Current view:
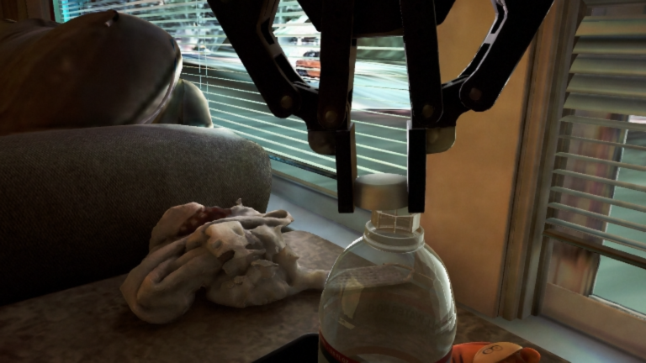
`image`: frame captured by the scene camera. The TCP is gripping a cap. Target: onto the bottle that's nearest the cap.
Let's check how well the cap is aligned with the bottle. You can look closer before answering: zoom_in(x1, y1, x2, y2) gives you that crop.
zoom_in(300, 120, 440, 260)
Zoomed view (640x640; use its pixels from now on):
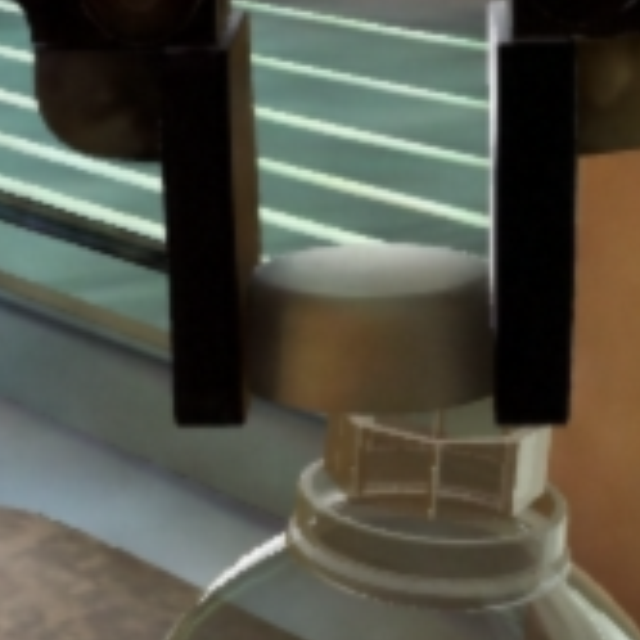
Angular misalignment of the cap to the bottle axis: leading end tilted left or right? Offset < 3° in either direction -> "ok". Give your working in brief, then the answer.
Leading end at [374, 376]
10 mm back along its center line: [372, 278]
If it were straight, that would be at [382, 279]
The difference has a component of 9.7 px left
At about 10.28 px/mm, that's 9.7 / 10.28 = 0.9 mm
Its top leans asin(0.9 / 10) = 5° that way, so its leading end points right
So: right
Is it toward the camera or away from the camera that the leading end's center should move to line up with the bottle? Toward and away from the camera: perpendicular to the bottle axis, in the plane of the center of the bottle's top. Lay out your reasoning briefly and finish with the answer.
Leading end at [374, 376], bottle at [439, 407]
Gap along the axis ≈ 1.7 mm
Pushed straight on, it lands at [373, 392]
Its miss has a component of 8.5 px away from the camera
Scale that way ≈ 3.25 px/mm
Offset = 8.5 / 3.25 = 2.6 mm
So: toward
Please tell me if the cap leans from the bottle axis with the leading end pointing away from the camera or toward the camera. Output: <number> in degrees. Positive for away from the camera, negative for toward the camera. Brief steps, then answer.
Leading end at [374, 376]
10 mm back along its center line: [372, 278]
If it were straight, that would be at [382, 279]
The difference has a component of 0.9 px away from the camera
At about 2.75 px/mm, that's 0.9 / 2.75 = 0.3 mm
Its top leans asin(0.3 / 10) = 2° that way, so its leading end points toward the camera
So: -2
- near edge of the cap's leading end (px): [368, 416]
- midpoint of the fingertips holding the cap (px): [374, 392]
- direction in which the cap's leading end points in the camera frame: [0.05, 0.97, 0.23]
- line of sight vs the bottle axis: 71°
